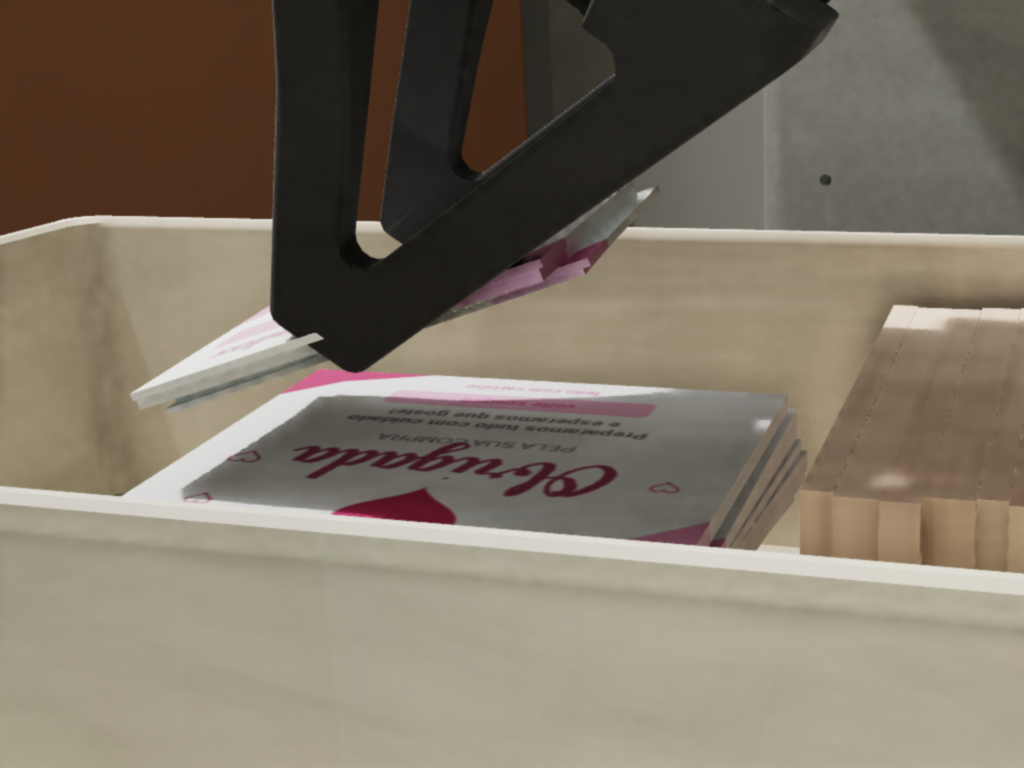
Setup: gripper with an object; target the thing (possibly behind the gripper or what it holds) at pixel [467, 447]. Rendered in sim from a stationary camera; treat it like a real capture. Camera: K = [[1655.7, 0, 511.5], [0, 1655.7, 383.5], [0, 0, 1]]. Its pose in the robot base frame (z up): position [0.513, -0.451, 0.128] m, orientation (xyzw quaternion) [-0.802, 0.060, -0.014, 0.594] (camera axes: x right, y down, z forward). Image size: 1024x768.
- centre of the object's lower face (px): (424, 301)
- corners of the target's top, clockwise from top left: (93, 512), (318, 366), (790, 391), (685, 566)
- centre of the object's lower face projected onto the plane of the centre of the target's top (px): (434, 443)

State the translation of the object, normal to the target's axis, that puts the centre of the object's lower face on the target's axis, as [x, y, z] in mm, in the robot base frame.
[4.8, -3.3, 0.0]

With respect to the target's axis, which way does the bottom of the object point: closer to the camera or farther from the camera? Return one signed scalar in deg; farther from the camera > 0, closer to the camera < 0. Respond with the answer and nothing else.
-6

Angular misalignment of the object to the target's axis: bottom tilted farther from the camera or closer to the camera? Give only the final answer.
closer

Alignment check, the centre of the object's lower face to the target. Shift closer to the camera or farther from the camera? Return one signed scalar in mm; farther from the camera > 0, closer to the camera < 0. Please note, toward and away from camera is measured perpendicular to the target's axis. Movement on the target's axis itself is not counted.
-3.0

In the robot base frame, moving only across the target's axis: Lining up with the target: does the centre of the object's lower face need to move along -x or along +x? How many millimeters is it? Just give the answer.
4.8 mm +x

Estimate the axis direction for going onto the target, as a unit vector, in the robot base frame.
[0.00, 0.00, -1.00]

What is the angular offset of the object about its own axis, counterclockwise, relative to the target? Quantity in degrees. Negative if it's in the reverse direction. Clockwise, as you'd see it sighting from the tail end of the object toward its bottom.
0

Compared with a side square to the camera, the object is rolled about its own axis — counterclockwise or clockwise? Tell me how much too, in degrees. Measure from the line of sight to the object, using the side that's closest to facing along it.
26 degrees clockwise

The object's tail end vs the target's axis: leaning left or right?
left

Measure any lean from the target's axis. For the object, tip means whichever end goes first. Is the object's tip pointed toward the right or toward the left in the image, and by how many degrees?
Toward the right, 18°
